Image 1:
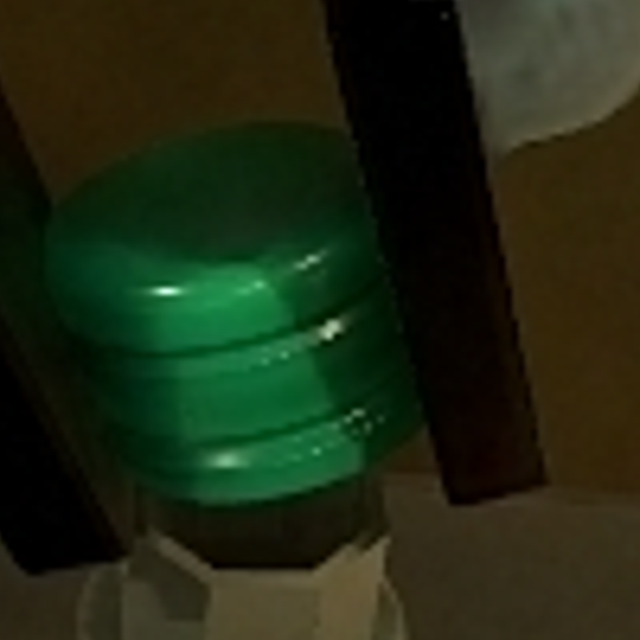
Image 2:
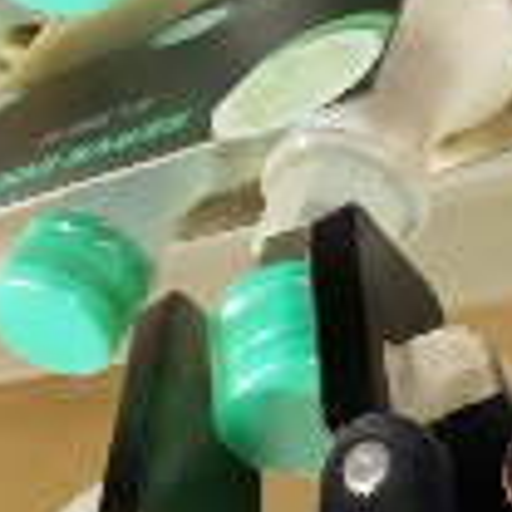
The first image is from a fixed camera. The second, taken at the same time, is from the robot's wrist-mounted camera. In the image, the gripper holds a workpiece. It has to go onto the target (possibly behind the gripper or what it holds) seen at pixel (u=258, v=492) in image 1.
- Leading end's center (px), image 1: (284, 407)
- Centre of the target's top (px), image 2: (313, 271)
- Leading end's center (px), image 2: (299, 320)
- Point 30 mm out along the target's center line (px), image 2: (243, 449)
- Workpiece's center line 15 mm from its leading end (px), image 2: (310, 411)
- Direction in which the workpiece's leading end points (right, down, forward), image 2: [-0.07, -0.64, 0.76]
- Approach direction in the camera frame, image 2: [0.32, -0.62, 0.71]
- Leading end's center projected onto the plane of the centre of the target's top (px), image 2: (313, 283)
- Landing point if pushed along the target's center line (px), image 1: (277, 473)
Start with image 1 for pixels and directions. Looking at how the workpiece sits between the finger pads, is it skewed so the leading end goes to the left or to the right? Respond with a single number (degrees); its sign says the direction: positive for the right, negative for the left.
1
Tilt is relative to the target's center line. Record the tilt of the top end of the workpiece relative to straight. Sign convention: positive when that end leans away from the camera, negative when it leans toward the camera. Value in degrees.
11°
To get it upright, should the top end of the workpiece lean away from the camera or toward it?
toward
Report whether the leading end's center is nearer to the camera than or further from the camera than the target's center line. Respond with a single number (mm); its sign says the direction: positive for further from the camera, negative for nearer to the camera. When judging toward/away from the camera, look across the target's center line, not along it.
2.2
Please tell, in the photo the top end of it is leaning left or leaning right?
left
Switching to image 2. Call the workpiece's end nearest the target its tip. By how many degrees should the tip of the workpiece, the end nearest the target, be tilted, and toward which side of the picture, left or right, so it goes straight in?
22° to the right
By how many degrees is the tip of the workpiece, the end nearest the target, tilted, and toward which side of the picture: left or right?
22° to the left
